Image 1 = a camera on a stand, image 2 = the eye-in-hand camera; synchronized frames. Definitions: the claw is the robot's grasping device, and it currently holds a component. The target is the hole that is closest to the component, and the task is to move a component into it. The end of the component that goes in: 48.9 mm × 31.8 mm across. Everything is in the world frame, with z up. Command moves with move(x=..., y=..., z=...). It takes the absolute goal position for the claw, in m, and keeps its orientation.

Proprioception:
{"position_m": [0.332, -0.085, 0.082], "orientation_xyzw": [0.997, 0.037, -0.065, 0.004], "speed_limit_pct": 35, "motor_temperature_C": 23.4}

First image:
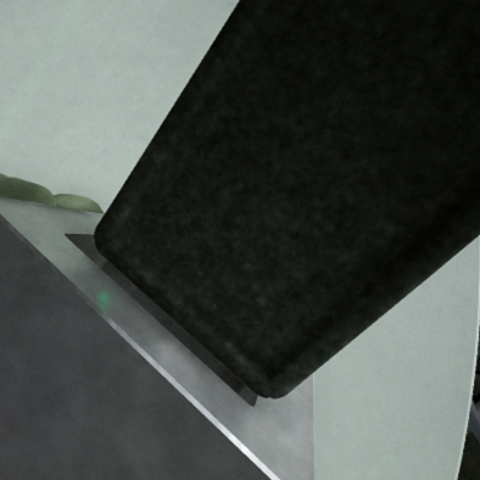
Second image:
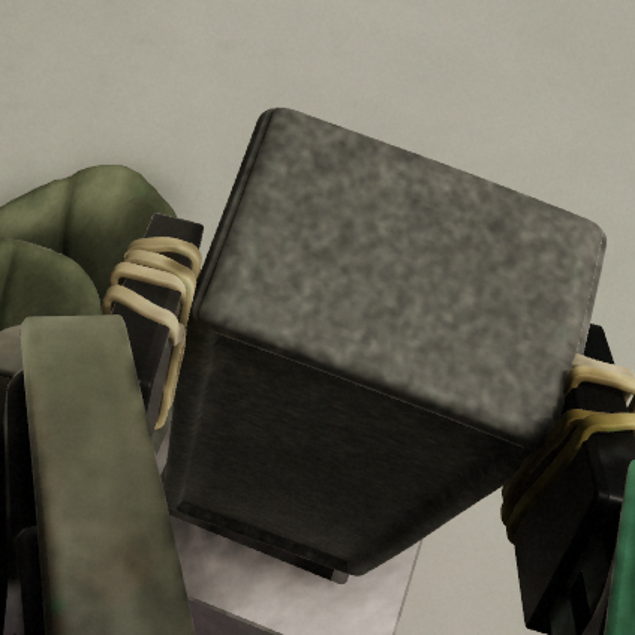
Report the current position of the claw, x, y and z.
[0.332, -0.085, 0.082]
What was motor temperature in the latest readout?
23.4 C
